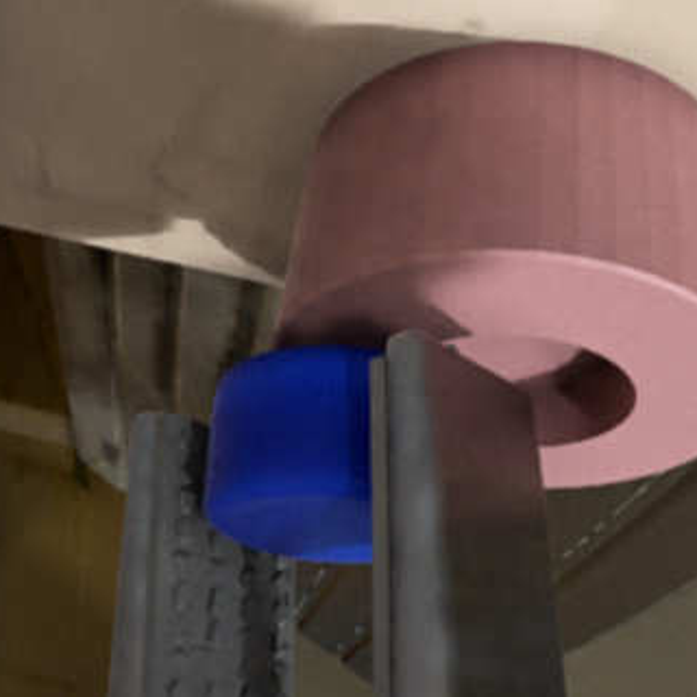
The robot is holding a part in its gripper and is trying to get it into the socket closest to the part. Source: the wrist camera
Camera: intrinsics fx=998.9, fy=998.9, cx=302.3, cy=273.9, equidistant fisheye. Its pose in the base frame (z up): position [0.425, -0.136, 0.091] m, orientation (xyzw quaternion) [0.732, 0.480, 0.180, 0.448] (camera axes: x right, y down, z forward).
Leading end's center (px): (339, 403)
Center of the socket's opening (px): (514, 397)
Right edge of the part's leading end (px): (464, 406)
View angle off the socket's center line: 63°
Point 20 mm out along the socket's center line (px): (501, 542)
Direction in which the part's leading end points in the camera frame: [0.07, -0.85, 0.52]
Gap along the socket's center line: 5 mm
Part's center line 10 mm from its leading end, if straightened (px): (327, 476)
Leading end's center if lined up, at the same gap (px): (511, 435)
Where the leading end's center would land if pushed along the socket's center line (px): (345, 365)

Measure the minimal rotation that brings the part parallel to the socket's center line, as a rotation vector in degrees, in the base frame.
[4, -4, 0]

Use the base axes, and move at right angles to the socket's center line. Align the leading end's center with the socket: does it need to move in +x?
Yes

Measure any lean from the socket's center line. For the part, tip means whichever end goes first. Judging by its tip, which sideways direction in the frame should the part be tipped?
Right

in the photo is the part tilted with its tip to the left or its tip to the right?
left

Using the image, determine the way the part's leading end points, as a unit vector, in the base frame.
[-0.06, -0.08, -1.00]

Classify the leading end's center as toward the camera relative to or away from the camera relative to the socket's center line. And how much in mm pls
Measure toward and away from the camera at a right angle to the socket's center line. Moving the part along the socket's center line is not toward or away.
3 mm toward

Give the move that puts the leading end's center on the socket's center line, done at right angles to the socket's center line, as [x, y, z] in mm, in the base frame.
[12.6, 18.5, 0.0]
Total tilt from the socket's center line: 6°
